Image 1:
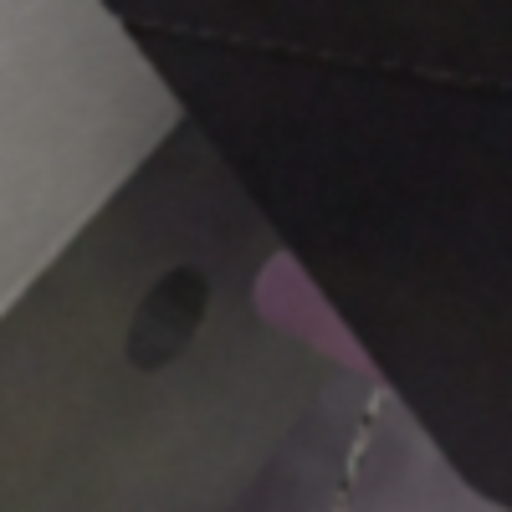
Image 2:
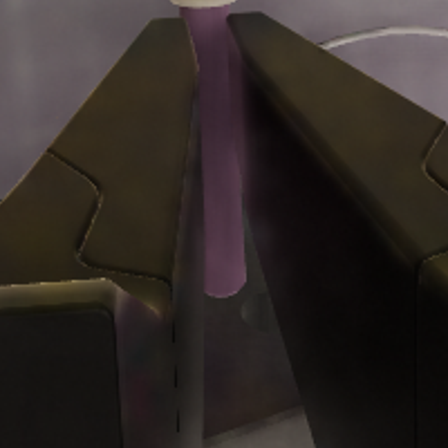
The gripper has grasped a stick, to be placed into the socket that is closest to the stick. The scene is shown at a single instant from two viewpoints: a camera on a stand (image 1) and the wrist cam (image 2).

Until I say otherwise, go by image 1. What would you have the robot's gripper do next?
Move the stick 6.0 mm down in the image and 2.9 mm towards the camera. Then guide it straight in.
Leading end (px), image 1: (272, 280)
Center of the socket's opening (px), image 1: (168, 318)
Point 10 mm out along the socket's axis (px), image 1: (280, 386)
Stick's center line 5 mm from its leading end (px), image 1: (329, 310)
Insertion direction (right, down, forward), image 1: [-0.77, -0.42, 0.48]
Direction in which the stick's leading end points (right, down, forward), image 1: [-0.77, -0.41, 0.49]
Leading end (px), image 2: (220, 286)
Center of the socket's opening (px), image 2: (279, 311)
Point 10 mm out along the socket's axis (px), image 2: (273, 220)
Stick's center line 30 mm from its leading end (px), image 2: (204, 11)
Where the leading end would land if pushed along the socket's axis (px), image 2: (223, 325)
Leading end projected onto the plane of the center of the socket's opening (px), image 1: (228, 255)
